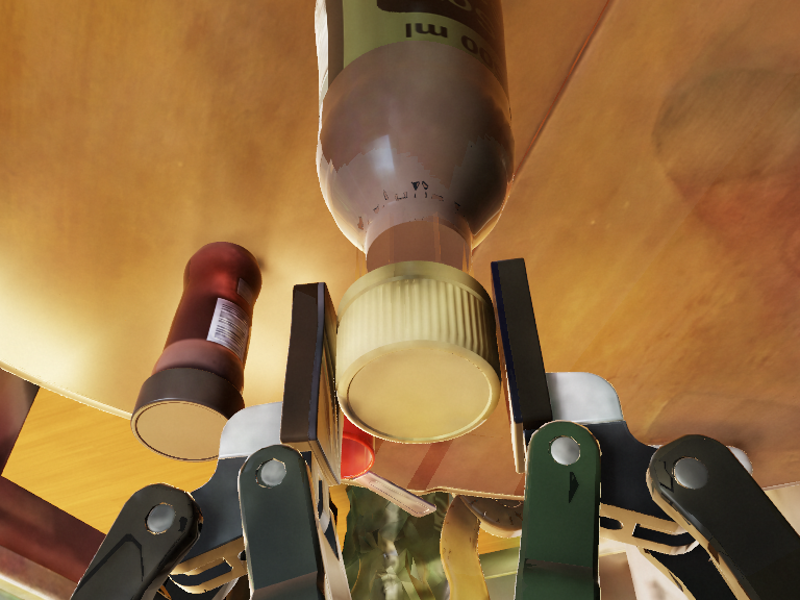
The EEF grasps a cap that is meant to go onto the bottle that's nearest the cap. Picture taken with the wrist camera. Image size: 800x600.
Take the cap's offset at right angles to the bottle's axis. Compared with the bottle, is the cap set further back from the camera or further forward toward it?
Further forward
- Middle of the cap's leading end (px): (415,320)
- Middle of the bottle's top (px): (415,305)
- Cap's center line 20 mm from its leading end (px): (417,395)
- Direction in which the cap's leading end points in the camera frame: [0.00, -0.70, 0.72]
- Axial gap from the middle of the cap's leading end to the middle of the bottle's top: 7.5 mm
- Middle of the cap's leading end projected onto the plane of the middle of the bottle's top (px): (415,295)
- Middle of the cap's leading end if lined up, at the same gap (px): (416,329)
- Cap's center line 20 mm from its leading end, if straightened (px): (417,394)
